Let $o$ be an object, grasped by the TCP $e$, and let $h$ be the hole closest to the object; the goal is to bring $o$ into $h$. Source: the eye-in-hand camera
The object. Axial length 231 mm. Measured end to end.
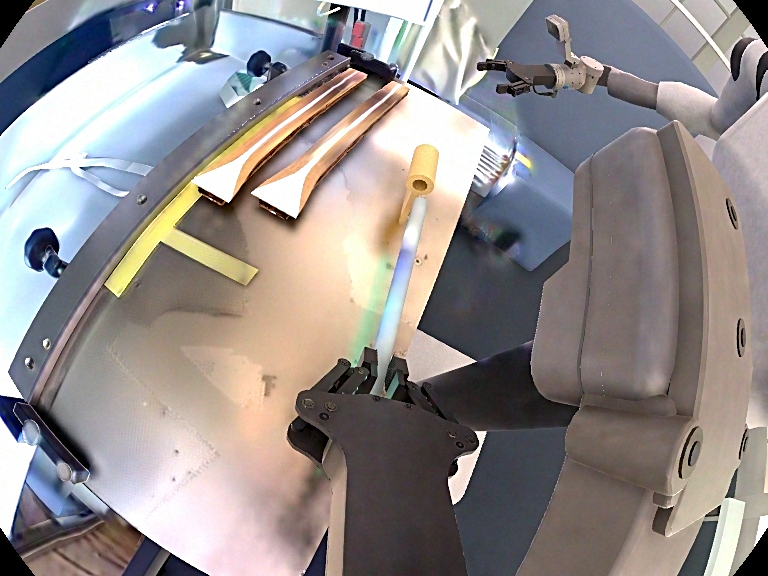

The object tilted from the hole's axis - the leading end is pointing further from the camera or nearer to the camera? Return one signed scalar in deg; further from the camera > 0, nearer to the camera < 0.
-1

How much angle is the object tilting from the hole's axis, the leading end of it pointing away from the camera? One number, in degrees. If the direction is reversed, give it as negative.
-1

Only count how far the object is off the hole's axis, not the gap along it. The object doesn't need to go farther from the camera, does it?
No, it doesn't.

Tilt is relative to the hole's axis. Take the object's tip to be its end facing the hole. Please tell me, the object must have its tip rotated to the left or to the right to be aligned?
To the left.

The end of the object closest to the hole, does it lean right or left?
It leans right.

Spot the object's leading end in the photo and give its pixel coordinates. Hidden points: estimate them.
[420, 202]

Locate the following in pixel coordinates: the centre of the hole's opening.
[419, 185]

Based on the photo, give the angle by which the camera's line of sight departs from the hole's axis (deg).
43°

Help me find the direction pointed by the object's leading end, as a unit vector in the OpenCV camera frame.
[0.24, -0.86, 0.45]

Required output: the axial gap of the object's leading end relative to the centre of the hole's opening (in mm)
11.9 mm

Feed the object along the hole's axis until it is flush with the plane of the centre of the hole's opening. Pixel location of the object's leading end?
[422, 193]

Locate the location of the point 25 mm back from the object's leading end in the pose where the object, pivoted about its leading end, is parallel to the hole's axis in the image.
[416, 223]
